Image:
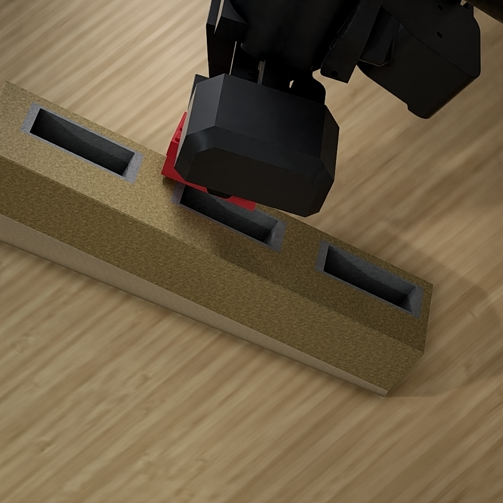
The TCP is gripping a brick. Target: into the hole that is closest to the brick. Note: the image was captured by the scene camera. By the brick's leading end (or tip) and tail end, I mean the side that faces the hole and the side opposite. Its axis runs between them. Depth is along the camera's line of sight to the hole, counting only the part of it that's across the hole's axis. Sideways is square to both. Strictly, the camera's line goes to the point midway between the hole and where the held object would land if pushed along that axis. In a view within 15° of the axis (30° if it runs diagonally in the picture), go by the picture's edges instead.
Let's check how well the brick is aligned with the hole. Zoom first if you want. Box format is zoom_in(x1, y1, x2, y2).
zoom_in(50, 120, 330, 400)
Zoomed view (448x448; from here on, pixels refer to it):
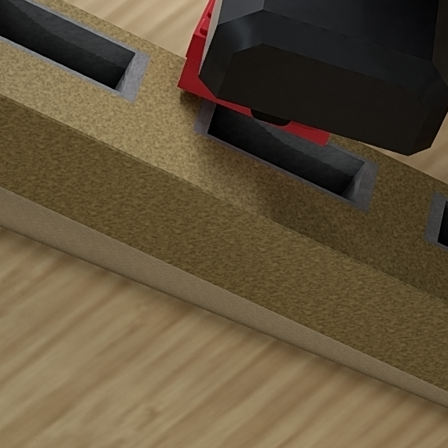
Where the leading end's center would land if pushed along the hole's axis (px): x=248, y=114
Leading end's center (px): x=257, y=100
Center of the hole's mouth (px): x=287, y=148

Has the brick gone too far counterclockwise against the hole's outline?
No

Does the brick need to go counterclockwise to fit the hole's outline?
Yes

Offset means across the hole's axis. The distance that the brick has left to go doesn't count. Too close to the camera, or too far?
Too far.

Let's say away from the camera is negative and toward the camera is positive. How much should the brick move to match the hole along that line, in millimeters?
+2.9 mm

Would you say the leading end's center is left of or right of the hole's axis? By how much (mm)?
Left, 15.5 mm

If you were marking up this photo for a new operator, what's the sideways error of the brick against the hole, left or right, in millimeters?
Left, 15.5 mm

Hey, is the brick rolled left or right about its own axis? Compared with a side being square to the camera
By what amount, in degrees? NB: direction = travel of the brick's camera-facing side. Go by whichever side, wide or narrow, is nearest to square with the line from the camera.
Left, 1.5°

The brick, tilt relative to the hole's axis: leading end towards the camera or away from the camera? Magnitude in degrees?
Towards, 1.1°

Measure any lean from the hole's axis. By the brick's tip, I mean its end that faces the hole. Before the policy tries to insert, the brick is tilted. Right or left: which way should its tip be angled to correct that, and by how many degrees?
Left, 9.4 degrees

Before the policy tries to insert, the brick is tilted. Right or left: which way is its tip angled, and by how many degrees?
Right, 9.4 degrees
